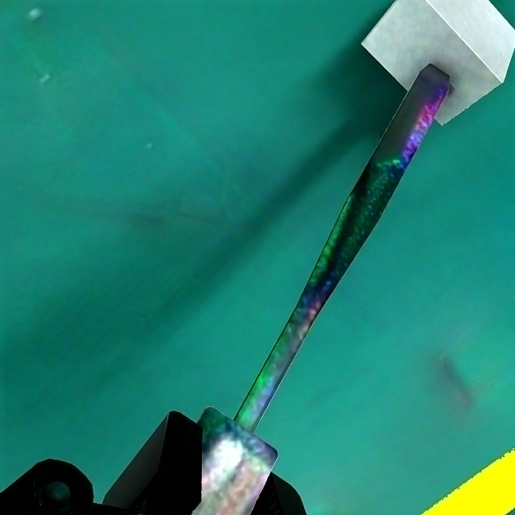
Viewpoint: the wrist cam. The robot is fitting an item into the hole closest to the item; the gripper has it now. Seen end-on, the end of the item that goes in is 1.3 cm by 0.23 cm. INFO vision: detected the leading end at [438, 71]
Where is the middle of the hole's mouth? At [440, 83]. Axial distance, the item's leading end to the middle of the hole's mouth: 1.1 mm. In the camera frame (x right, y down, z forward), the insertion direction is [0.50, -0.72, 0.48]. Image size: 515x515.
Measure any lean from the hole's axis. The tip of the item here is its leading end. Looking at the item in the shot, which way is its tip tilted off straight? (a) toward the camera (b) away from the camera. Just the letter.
a
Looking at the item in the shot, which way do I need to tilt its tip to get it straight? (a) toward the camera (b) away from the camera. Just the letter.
b
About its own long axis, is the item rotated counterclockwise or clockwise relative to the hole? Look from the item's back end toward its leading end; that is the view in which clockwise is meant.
Counterclockwise
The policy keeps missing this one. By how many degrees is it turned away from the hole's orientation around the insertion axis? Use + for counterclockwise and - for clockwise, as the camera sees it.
10°
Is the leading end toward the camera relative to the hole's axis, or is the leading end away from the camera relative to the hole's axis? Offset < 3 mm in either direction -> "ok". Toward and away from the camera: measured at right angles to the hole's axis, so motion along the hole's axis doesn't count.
Toward
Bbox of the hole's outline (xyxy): [422, 64, 458, 100]
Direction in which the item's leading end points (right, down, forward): [0.51, -0.75, 0.42]
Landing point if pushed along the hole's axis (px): [439, 70]
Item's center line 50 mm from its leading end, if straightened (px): [400, 144]
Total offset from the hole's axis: 5.0 mm
